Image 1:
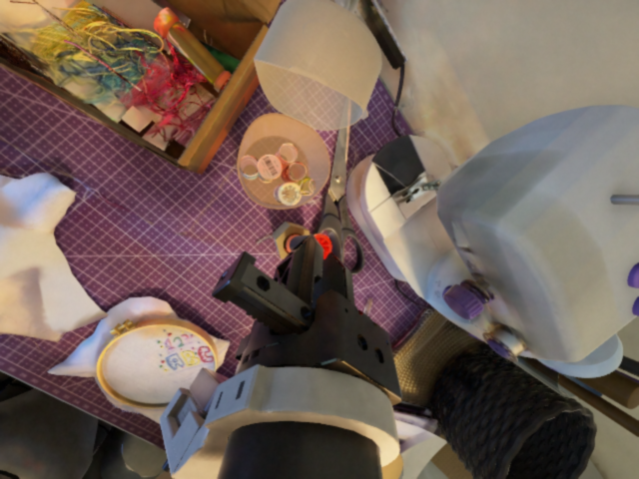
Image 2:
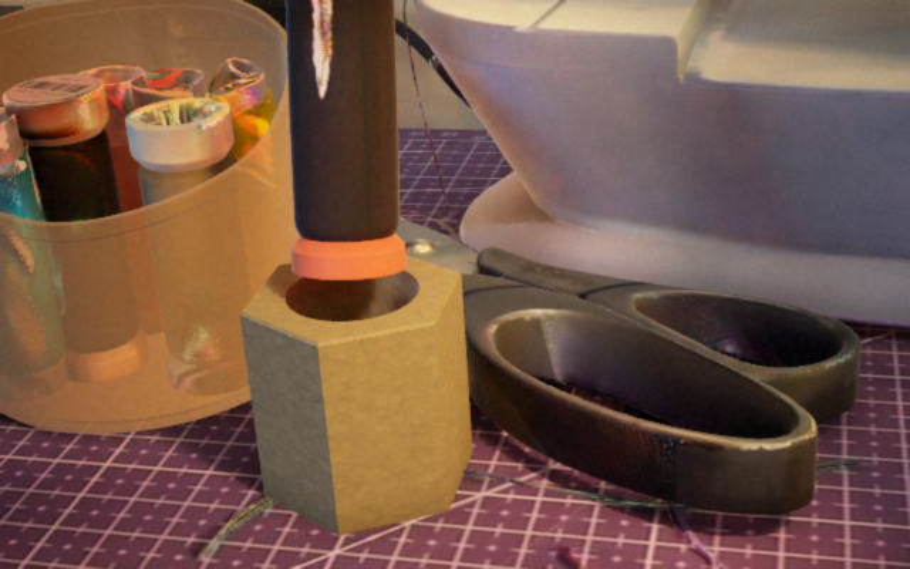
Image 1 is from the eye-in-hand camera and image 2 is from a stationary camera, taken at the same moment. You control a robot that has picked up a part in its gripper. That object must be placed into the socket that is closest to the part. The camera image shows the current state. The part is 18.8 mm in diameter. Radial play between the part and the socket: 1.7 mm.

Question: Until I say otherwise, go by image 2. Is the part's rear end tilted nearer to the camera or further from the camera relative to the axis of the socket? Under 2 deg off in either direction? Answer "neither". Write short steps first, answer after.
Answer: If it were straight, the part would be seen about 66° from end-on
It's seen about 80° from end-on
Its rear end leans 80 - 66 = 14° further from the camera, so its leading end points nearer to the camera
So: Further
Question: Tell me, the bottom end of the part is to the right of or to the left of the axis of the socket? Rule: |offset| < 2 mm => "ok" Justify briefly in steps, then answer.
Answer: Leading end at (349, 269), socket at (352, 291)
Gap along the axis ≈ 3.8 mm
Pushed straight in, it lands at (351, 290)
Its miss has a component of 1.0 px to the left
Scale that way ≈ 6.04 px/mm
Offset = 1.0 / 6.04 = 0.2 mm
So: ok
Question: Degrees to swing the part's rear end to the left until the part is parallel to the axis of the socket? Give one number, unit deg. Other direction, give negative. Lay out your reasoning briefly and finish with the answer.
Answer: Leading end at (349, 269)
30 mm back along its center line: (342, 86)
If it were straight, that would be at (331, 94)
The difference has a component of 12.3 px to the right
At about 6.33 px/mm, that's 12.3 / 6.33 = 1.9 mm
Its rear end leans asin(1.9 / 30) = 4° that way, so its leading end points to the left
So: 4
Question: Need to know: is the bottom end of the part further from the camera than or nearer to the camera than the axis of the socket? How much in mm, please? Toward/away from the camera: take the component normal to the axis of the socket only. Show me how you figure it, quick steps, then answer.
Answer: Image 2: leading end at (349, 269), socket at (352, 291)
Image 1: leading end at (295, 245), socket at (295, 244)
Let g be the gap along the axis, d the offset away from image 2's camera, and s the offset to the right in image 2
s ≈ -0.2 mm
In image 2 it looks 3.6 mm out along the axis: 0.91 g + 0.42 d = 3.6
In image 1 it looks 0.3 mm across the axis (right is positive): 0.91 d + 0.42 s = 0.3
Solving: g = 3.8 mm, d = 0.4 mm
So: Further, 0.4 mm
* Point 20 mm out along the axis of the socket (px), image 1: (298, 249)
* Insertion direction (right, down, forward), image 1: [-0.26, -0.18, 0.95]
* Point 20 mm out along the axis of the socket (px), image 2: (340, 178)
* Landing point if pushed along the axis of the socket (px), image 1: (295, 244)
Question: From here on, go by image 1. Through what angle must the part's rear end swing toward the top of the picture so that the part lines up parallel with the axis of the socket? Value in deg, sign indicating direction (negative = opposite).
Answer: -10
